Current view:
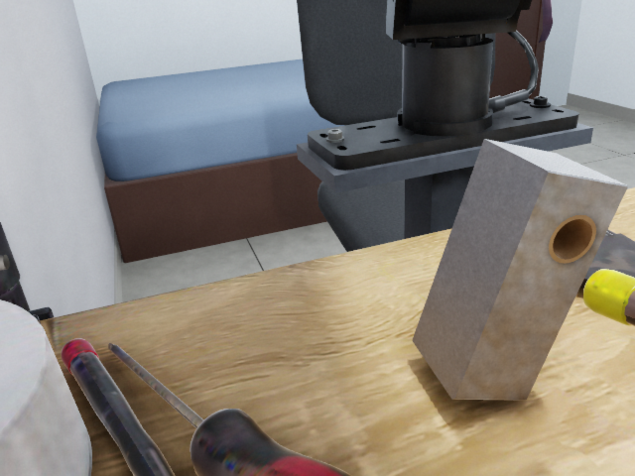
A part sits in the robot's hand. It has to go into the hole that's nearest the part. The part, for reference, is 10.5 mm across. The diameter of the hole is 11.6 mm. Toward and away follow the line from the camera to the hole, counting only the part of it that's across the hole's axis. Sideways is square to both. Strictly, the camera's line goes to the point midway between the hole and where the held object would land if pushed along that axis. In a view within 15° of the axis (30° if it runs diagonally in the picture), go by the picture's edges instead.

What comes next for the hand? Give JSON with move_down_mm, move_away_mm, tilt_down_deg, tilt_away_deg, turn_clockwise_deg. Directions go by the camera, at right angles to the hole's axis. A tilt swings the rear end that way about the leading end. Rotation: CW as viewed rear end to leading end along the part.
{"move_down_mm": -6.6, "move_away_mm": 4.5, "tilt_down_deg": 14, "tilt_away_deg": -7, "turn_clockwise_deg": 0}
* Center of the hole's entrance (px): [572, 239]
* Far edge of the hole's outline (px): [585, 248]
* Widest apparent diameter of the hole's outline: 46 px
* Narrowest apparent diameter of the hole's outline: 32 px
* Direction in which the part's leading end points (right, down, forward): [-0.46, -0.26, 0.85]
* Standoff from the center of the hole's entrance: 18.0 mm
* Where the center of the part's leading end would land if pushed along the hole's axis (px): [545, 252]
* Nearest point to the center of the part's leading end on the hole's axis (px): [624, 272]
